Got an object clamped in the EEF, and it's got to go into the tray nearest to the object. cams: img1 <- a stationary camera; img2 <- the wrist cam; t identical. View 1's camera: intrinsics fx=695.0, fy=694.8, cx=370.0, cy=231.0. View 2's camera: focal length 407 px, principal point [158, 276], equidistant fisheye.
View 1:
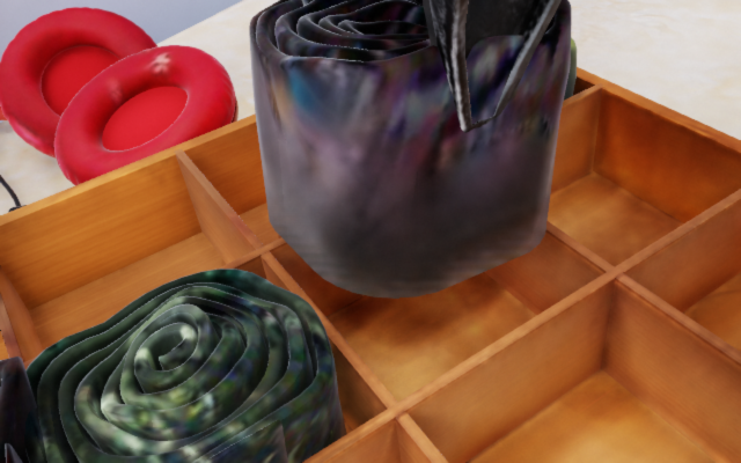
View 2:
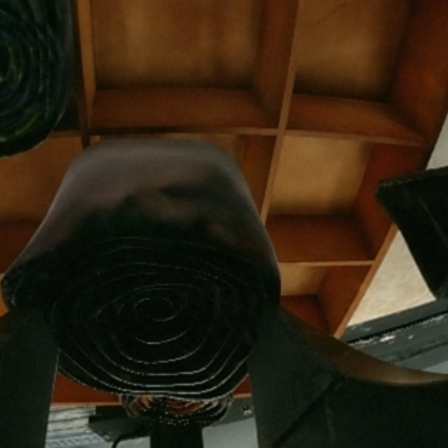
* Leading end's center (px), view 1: [404, 216]
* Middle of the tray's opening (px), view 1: [428, 260]
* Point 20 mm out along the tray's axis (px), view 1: [425, 213]
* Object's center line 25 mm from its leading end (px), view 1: [404, 149]
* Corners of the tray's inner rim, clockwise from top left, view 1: [266, 251], [449, 161], [609, 270], [398, 402]
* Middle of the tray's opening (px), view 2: [181, 208]
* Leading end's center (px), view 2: [153, 220]
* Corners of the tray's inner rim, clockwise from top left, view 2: [88, 135], [277, 134], [249, 264], [104, 270]
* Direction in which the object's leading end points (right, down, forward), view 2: [0.01, -0.64, 0.77]
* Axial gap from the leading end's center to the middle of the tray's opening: 9.9 mm
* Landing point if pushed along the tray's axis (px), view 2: [152, 207]
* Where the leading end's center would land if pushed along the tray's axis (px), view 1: [407, 238]
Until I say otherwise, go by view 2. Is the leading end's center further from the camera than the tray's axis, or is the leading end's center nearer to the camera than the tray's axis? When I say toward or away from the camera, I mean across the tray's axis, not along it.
Nearer
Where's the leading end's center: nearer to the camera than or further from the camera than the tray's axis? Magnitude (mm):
Nearer, 2.7 mm
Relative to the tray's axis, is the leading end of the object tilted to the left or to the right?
Right
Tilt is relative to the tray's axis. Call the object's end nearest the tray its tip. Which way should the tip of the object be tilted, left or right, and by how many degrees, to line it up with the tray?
Left, 3 degrees
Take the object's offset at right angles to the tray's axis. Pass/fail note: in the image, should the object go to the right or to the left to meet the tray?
To the right
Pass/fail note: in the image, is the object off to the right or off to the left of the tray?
Off to the left
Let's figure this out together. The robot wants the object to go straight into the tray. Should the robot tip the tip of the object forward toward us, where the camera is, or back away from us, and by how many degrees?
Forward toward us, 8 degrees.
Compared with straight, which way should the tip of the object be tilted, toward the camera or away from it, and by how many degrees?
Toward the camera, 8°
